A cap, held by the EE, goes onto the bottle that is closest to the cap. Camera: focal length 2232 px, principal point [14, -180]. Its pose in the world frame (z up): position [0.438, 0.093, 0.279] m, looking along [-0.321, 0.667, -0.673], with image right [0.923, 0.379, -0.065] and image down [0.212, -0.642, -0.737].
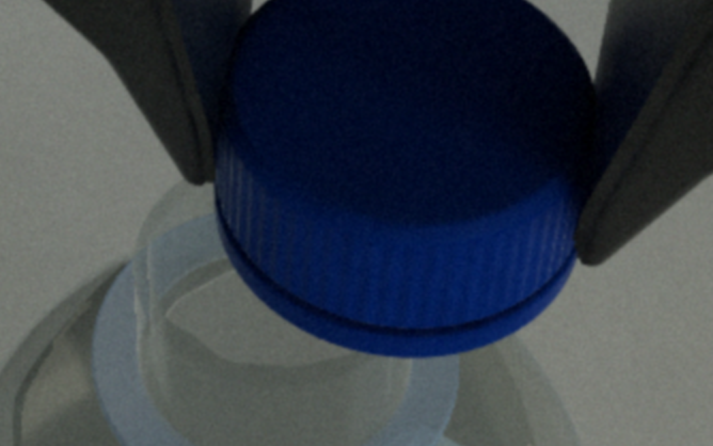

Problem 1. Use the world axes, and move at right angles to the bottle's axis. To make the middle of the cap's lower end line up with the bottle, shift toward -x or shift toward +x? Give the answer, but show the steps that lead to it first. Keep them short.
Move to the right ≈ -9.7 mm, along [0.97, 0.24, 0.00]
Move away from the viewer ≈ -3.9 mm, along [-0.24, 0.97, 0.00]
x: -9.7 × 0.97 + -3.9 × -0.24 = -8.5 mm
Final answer: -x
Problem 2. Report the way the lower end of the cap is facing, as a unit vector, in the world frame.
[0.00, -0.02, -1.00]
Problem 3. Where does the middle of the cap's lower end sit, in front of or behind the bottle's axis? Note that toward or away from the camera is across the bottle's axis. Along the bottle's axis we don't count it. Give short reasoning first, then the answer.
Lower end at [395, 207], bottle at [275, 264]
Gap along the axis ≈ 3.9 mm
Pushed straight on, it lands at [393, 236]
Its miss has a component of 37.5 px away from the viewer
Scale that way ≈ 9.67 px/mm
Offset = 37.5 / 9.67 = 3.9 mm
Final answer: behind
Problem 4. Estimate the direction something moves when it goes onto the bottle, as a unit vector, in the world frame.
[0.00, 0.00, -1.00]
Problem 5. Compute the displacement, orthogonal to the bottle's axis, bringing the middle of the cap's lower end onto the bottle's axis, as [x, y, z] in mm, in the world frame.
[-8.5, -6.1, 0.0]
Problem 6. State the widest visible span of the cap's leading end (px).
369 px
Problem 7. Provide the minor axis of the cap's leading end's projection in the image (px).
284 px
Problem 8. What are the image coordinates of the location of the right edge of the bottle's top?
[420, 276]
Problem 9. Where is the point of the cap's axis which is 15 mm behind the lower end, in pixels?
[407, 87]
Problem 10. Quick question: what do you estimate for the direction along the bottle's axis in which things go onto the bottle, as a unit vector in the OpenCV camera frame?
[0.06, 0.74, 0.67]
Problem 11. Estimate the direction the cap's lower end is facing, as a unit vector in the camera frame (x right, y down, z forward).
[0.05, 0.75, 0.66]
